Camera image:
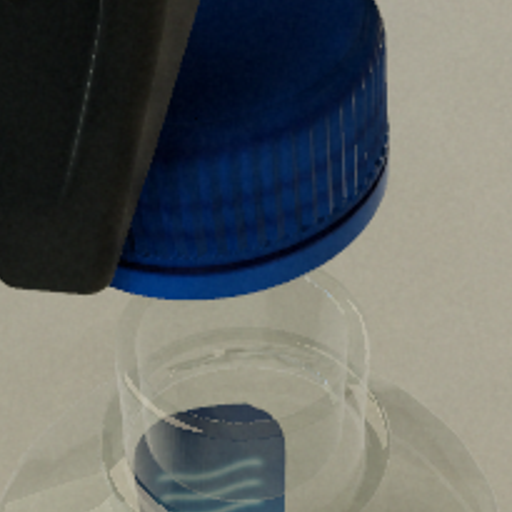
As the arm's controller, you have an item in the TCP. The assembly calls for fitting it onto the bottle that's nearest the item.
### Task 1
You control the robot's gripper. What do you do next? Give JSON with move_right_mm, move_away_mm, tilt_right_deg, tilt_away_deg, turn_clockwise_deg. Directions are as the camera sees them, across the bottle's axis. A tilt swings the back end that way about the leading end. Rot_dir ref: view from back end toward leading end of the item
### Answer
{"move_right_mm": 2.6, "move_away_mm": 1.2, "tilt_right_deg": 4, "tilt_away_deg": -2, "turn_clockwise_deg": 0}
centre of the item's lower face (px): [209, 177]
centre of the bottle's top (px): [241, 337]
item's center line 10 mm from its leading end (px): [197, 85]
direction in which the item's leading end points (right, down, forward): [0.12, 0.66, 0.75]
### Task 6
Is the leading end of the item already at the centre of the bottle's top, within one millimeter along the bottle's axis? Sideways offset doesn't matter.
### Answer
no
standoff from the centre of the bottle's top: 23 mm
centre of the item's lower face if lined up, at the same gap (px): [237, 167]
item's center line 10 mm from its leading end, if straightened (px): [205, 87]
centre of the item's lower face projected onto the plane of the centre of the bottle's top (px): [216, 347]
